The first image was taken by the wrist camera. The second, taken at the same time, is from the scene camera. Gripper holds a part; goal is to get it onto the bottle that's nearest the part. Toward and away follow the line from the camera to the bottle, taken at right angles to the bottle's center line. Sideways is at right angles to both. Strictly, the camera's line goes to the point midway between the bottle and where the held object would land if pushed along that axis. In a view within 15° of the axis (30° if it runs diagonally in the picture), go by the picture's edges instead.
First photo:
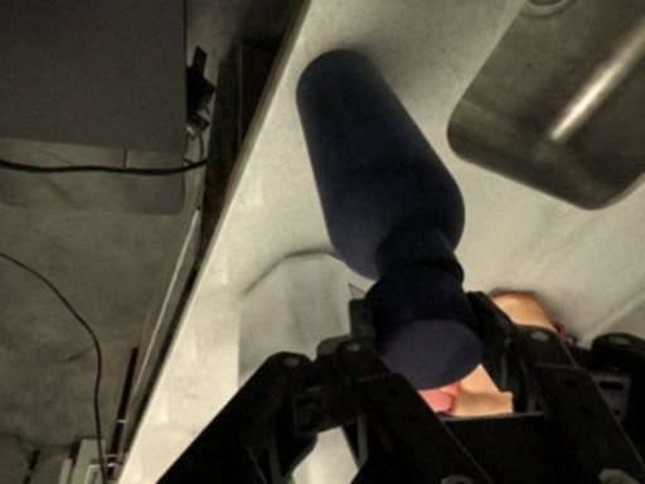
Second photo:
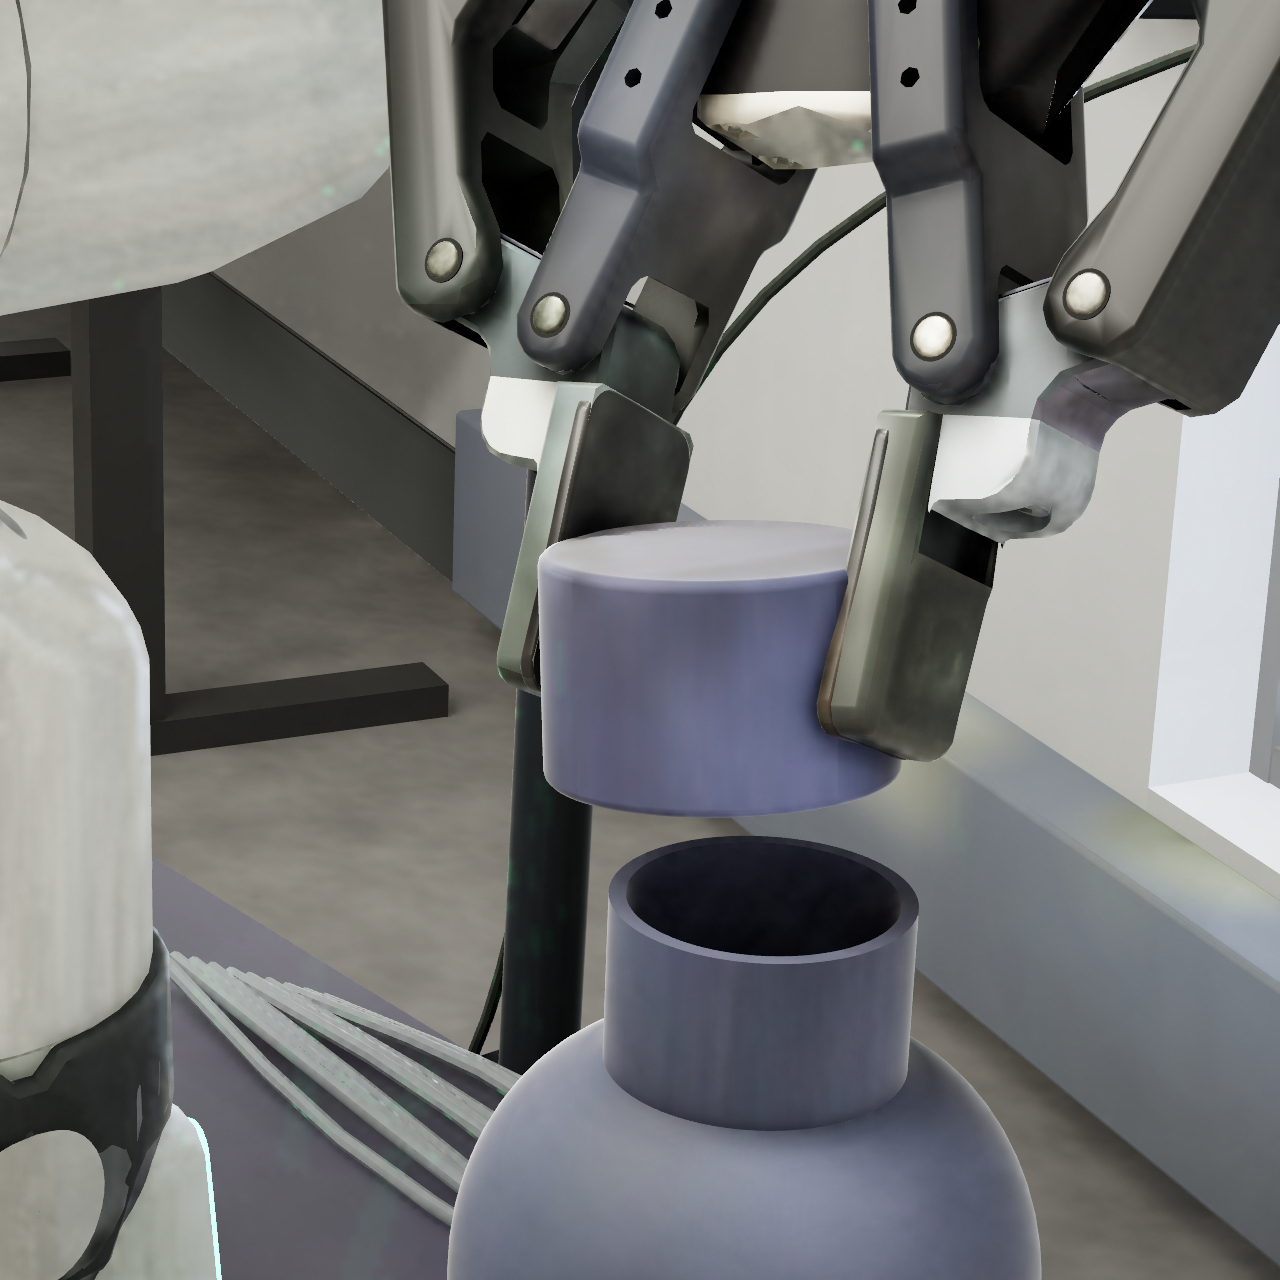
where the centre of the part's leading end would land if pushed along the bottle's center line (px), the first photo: [404, 283]
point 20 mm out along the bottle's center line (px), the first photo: [440, 322]
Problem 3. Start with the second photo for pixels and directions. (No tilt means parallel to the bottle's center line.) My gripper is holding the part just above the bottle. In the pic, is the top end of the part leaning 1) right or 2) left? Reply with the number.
2
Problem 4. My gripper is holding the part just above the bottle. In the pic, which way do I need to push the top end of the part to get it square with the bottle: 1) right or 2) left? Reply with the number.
1
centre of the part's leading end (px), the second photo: [722, 775]
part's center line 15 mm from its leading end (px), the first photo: [419, 332]
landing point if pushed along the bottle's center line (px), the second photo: [718, 865]
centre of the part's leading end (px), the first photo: [412, 304]
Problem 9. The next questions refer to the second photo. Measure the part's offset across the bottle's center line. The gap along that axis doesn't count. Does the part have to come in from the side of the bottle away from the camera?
Yes
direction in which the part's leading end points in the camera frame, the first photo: [-0.01, -0.61, 0.79]
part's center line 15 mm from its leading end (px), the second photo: [720, 651]
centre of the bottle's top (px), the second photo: [763, 897]
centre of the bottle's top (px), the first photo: [424, 286]
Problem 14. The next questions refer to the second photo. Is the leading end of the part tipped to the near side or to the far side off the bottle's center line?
near side
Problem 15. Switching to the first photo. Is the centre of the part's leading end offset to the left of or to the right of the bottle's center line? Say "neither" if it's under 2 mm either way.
left
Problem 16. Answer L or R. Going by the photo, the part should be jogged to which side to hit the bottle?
R
